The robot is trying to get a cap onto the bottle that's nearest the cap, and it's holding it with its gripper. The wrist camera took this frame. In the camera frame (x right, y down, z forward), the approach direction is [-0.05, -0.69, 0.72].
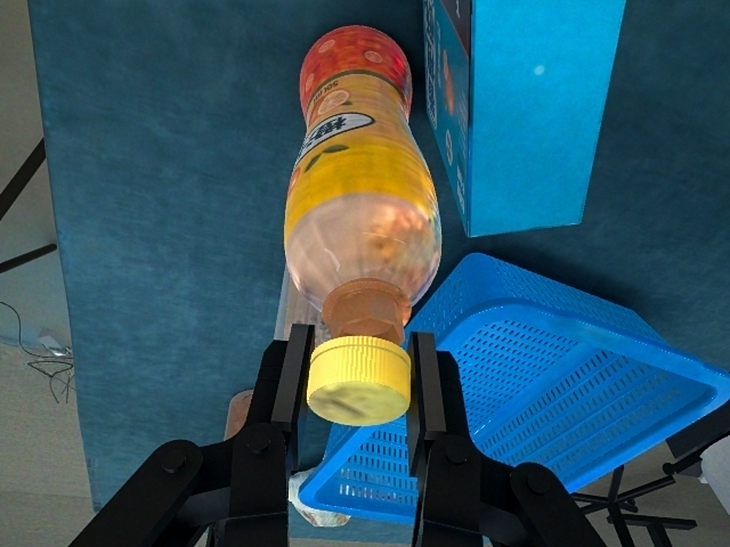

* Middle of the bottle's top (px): (368, 340)
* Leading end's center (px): (360, 362)
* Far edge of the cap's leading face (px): (362, 386)
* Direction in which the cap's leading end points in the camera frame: [0.03, -0.76, 0.64]
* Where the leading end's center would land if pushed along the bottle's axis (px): (358, 322)
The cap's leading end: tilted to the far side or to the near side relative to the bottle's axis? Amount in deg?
6° to the near side
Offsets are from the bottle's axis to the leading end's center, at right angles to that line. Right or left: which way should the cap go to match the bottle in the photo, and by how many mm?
Right, 2.9 mm
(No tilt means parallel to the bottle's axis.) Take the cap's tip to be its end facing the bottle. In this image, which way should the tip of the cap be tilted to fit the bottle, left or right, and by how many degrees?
Left, 5 degrees
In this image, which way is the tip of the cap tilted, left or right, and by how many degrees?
Right, 5 degrees
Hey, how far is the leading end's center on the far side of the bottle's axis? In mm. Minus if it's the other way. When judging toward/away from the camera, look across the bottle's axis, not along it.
-9.3
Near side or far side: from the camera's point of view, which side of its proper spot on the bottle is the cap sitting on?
Near side
